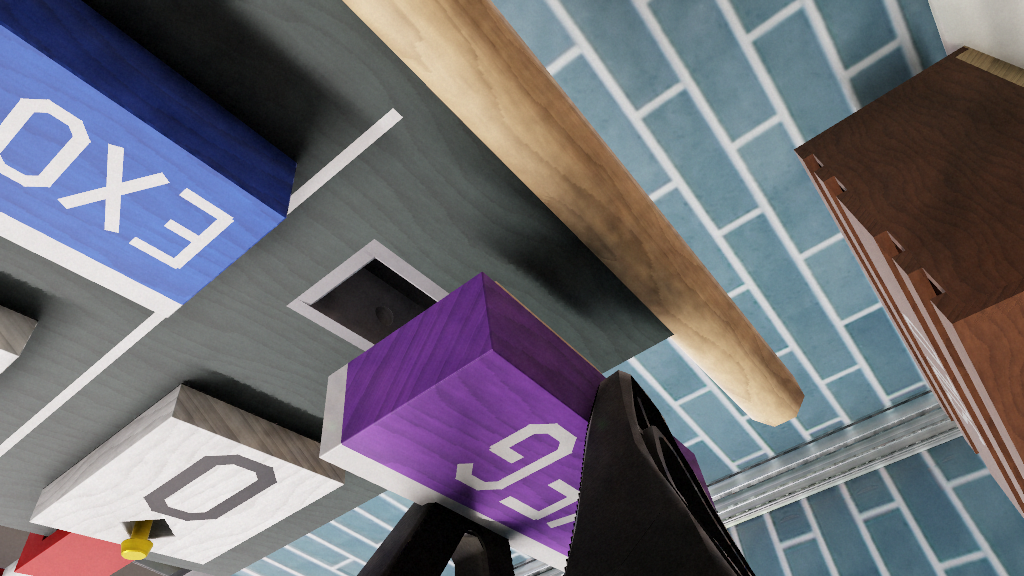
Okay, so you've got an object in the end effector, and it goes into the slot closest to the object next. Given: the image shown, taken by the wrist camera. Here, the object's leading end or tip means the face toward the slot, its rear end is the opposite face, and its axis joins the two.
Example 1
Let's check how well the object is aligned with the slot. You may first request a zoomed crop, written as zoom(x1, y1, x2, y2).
zoom(210, 46, 740, 576)
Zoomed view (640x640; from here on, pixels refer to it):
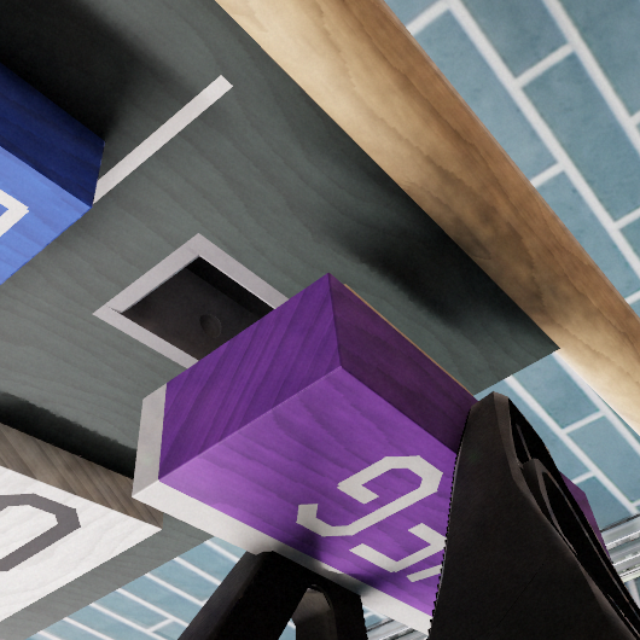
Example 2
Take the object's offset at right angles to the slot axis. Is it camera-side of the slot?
Yes.
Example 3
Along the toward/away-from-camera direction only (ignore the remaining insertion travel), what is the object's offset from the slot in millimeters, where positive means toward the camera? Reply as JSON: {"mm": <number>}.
{"mm": 6.8}
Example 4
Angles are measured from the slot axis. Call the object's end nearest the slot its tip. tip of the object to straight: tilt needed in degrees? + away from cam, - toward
-2.6°
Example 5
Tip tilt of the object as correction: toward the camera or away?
As correction, the tip should be tilted 2.6° toward the camera.
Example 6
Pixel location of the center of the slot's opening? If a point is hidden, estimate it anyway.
(243, 339)
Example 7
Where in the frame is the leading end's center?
(376, 360)
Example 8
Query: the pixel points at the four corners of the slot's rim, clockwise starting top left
(123, 314), (200, 256), (348, 361), (277, 405)
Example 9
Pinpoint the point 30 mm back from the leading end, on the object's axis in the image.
(403, 505)
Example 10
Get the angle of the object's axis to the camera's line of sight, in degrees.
48.4°
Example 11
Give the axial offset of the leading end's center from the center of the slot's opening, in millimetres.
14.5 mm
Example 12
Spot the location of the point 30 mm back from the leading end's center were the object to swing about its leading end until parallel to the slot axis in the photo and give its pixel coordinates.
(404, 510)
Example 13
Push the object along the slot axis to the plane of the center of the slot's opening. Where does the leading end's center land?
(365, 302)
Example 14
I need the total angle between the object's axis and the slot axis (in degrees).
2.6°
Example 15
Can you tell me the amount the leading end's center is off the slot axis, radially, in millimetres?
25.5 mm
